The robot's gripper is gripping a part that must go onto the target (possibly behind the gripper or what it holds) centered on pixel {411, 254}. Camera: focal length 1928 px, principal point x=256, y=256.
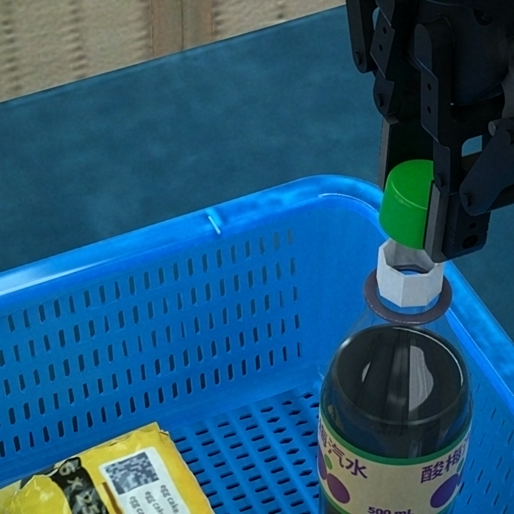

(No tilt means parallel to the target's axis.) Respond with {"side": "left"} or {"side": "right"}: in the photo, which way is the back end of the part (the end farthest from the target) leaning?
{"side": "right"}

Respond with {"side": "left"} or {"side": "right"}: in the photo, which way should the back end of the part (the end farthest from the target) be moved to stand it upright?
{"side": "left"}

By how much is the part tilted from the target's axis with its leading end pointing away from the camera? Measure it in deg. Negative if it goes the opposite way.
-4

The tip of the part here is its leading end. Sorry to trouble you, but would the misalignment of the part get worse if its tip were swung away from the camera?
No

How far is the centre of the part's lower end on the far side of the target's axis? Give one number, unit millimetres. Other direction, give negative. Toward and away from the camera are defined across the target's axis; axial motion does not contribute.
5

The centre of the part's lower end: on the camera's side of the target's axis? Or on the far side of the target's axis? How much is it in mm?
far side, 5 mm

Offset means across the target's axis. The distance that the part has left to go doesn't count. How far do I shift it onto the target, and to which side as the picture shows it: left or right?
1 mm to the left

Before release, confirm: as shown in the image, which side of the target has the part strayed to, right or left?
Right

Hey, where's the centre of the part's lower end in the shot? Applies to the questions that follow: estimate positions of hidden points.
x=418, y=222

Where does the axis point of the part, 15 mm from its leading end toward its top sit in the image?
x=426, y=192

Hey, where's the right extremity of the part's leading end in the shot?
x=459, y=230

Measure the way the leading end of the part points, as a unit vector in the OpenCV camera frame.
[-0.14, 0.74, 0.66]

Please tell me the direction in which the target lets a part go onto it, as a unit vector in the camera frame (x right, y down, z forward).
[-0.02, 0.70, 0.71]

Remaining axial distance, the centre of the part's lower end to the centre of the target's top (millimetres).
12 mm

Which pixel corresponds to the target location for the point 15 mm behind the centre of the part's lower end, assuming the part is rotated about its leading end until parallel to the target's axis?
x=421, y=193

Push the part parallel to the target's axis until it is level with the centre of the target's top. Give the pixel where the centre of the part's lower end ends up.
x=416, y=245
